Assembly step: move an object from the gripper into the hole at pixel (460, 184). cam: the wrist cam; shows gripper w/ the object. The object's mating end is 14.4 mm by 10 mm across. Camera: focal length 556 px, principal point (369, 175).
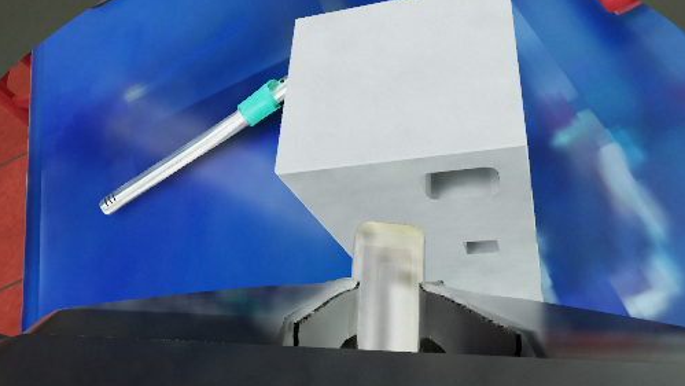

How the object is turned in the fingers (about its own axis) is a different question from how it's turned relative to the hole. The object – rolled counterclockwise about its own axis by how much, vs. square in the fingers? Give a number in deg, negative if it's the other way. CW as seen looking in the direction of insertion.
-9
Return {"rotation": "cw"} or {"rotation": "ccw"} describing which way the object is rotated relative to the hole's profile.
{"rotation": "cw"}
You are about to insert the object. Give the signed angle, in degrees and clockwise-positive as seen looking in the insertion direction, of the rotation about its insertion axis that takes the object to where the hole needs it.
-26°
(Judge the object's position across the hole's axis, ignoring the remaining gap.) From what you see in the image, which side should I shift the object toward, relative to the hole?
The right
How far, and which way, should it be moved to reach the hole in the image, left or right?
16 mm right
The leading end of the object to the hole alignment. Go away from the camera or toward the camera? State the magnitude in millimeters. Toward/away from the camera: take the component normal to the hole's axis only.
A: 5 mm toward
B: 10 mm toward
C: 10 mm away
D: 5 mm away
C
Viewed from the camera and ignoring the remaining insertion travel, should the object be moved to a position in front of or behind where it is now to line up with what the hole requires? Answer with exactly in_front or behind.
behind
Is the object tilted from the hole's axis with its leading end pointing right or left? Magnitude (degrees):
1 degree right
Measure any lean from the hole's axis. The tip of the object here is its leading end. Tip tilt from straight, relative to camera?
4° toward the camera.
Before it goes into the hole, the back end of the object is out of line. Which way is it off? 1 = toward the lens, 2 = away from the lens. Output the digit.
2
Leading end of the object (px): (389, 227)
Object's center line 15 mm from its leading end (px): (386, 297)
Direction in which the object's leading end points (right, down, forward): [0.05, -0.91, 0.42]
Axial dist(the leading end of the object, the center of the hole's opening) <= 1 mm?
No
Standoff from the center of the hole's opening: 16 mm
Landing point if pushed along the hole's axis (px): (390, 163)
